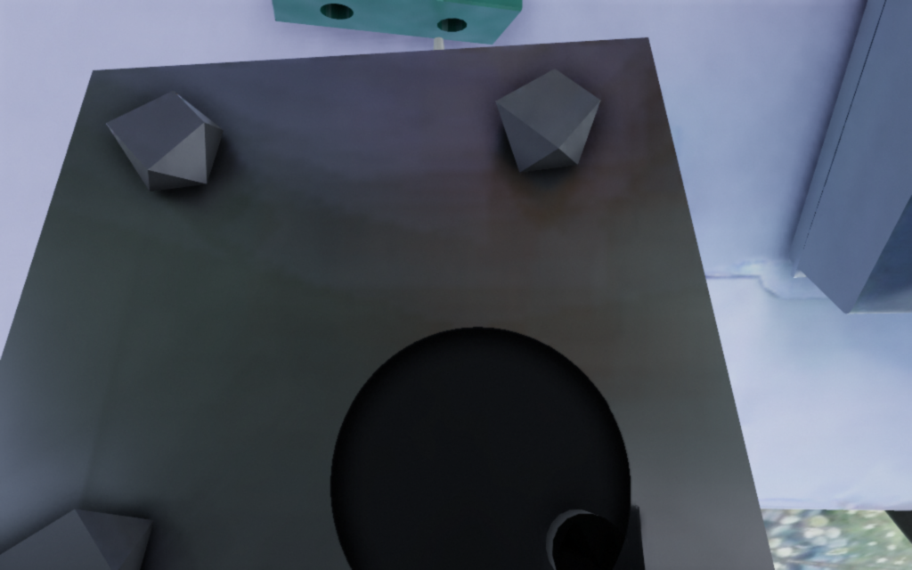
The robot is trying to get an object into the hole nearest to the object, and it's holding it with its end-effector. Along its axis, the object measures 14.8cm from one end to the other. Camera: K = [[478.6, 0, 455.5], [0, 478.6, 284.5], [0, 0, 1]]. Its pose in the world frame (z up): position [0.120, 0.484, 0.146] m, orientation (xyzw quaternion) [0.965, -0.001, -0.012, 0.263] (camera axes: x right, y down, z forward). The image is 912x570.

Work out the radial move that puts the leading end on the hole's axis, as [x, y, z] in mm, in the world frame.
[3.0, 0.0, -0.1]
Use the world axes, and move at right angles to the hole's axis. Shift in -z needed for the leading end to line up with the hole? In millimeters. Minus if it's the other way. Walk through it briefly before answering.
Move right ≈ 3.0 mm, along [1.00, 0.00, -0.04]
Move away from the camera ≈ 0.0 mm, along [-0.04, -0.44, -0.90]
z: 3.0 × -0.04 + 0.0 × -0.9 = -0.1 mm
So: 0.1
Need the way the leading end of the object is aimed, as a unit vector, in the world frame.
[-0.05, 0.85, -0.52]
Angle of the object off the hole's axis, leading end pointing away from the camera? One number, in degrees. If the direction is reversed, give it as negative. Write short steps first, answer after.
If it were straight, the object would be seen about 67° from end-on
It's seen about 62° from end-on
Its rear end leans 67 - 62 = 5° toward the camera, so its leading end points away from the camera
So: 5
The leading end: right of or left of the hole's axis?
Left
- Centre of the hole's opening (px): [452, 25]
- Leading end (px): [438, 39]
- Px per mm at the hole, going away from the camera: 2.1
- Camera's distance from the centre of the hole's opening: 11.7 cm
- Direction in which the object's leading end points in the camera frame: [-0.04, -1.00, 0.02]
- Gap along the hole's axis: 3.0 mm
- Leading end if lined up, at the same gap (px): [452, 39]
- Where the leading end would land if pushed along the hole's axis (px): [438, 25]
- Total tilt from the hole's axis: 6°
